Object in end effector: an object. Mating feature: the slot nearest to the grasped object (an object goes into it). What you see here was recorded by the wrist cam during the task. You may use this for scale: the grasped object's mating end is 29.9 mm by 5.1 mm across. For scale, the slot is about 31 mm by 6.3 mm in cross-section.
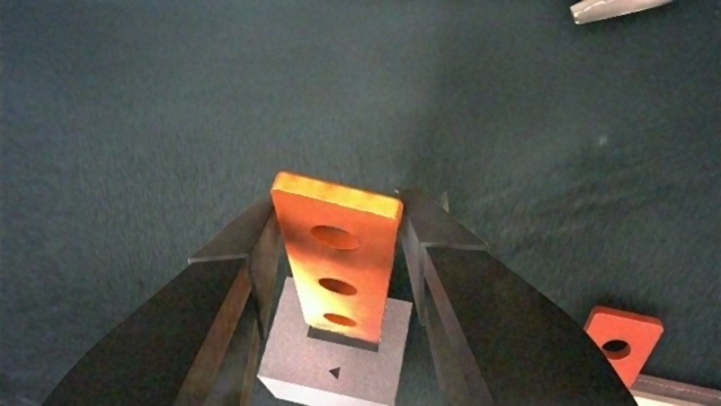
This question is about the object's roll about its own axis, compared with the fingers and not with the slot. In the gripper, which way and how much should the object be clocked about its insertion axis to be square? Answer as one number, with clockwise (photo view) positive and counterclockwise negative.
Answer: -17.1°
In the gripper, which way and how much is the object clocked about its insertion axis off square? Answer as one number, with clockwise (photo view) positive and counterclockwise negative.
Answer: 17.1°
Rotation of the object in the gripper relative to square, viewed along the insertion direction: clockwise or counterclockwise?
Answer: Clockwise
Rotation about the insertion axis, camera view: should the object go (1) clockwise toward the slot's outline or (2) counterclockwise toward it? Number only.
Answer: 2
